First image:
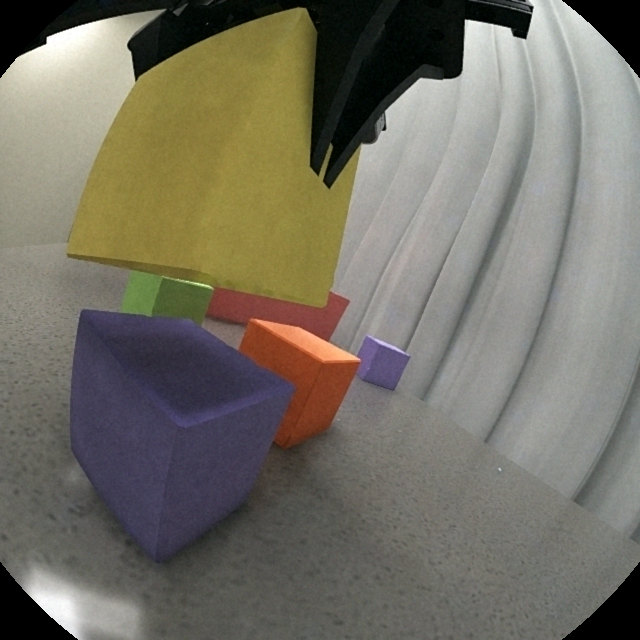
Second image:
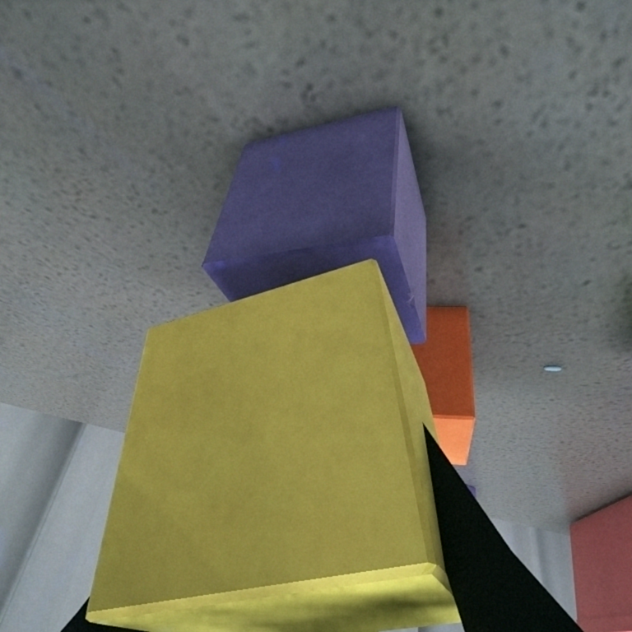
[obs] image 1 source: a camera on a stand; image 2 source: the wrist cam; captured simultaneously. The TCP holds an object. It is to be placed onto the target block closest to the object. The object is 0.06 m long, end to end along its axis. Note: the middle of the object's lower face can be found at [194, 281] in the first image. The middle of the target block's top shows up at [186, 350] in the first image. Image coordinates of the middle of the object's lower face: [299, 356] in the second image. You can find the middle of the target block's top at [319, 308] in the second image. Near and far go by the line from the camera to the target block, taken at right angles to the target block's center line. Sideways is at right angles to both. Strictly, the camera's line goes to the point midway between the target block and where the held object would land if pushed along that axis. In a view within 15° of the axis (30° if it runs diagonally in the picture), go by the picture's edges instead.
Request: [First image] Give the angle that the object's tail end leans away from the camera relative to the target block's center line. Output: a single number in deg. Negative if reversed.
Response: +8

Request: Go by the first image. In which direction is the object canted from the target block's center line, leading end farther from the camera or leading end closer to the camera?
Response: Closer

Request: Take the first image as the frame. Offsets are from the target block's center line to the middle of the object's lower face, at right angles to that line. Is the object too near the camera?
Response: Yes

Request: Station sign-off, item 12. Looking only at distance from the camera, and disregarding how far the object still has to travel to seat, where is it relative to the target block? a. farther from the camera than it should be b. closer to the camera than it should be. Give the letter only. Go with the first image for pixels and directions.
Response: b

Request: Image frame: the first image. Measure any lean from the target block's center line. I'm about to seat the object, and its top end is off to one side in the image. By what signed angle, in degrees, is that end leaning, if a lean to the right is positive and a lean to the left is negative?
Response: -9°

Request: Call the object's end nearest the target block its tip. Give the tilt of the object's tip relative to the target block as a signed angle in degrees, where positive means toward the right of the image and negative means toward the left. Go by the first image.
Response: +9°

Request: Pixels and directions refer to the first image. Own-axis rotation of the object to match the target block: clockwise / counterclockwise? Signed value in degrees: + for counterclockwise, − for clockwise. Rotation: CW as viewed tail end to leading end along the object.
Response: -1

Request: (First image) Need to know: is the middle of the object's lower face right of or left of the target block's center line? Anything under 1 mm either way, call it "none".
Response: Left

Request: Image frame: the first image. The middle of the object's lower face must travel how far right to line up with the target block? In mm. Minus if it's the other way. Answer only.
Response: +3.9

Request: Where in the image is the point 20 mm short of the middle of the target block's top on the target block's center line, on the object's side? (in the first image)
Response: [208, 285]

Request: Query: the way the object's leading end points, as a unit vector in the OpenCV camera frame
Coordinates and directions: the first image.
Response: [-0.20, 0.98, 0.03]

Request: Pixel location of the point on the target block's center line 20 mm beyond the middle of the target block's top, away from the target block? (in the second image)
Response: [310, 366]

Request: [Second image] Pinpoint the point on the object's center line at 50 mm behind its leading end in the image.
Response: [308, 563]

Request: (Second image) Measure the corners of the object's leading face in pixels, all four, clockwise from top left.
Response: [145, 326], [374, 254], [424, 380], [251, 422]

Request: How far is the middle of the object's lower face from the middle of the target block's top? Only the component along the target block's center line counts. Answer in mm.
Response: 20.3 mm

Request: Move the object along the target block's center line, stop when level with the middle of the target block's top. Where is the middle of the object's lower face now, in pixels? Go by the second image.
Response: [310, 295]

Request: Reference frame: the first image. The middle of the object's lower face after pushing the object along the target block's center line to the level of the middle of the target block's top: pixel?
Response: [172, 351]
